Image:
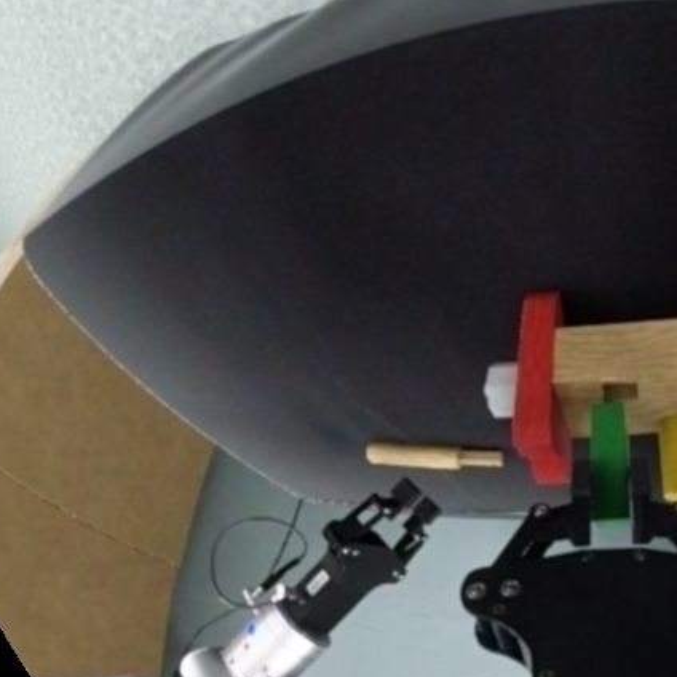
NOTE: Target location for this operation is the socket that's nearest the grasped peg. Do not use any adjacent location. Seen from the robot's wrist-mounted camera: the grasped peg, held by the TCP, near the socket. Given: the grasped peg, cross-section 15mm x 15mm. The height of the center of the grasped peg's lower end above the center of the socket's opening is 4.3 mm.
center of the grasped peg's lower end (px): (609, 408)
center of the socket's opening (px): (620, 392)
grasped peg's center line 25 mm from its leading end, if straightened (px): (610, 459)
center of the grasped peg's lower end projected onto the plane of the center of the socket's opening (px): (608, 400)
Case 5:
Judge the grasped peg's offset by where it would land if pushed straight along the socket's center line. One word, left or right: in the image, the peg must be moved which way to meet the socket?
right
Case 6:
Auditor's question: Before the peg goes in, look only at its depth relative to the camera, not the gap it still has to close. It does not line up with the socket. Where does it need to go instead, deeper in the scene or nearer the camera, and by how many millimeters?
Nearer the camera, 6.7 mm
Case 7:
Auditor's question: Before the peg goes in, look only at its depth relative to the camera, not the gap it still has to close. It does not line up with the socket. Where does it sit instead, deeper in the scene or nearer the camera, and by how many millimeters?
Deeper in the scene, 6.7 mm
